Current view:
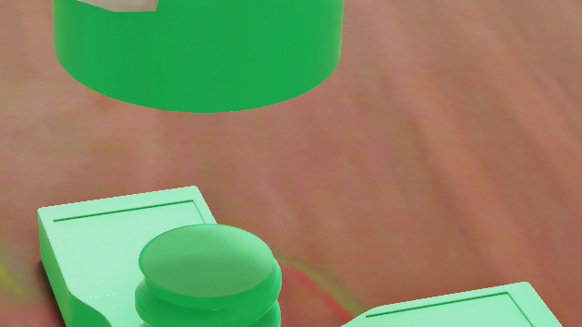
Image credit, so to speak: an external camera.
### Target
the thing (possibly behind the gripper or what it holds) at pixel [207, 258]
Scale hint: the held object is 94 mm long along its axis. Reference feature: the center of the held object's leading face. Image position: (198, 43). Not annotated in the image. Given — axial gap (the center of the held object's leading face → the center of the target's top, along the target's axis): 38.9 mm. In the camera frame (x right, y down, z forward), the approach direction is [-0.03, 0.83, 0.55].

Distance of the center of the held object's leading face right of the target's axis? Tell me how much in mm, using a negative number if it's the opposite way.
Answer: -1.2
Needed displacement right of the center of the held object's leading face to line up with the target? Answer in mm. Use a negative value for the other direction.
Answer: 1.2
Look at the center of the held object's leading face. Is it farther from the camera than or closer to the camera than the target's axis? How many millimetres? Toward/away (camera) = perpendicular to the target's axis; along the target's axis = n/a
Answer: Closer, 1.5 mm
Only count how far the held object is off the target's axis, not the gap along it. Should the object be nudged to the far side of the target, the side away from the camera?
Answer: Yes
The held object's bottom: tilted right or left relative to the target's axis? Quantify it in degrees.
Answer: Left, 1°
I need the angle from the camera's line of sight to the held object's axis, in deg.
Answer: 63°
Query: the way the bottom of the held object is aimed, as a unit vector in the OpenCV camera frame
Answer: [-0.05, 0.83, 0.55]
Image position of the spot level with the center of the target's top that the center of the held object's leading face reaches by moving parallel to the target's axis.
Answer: (199, 263)
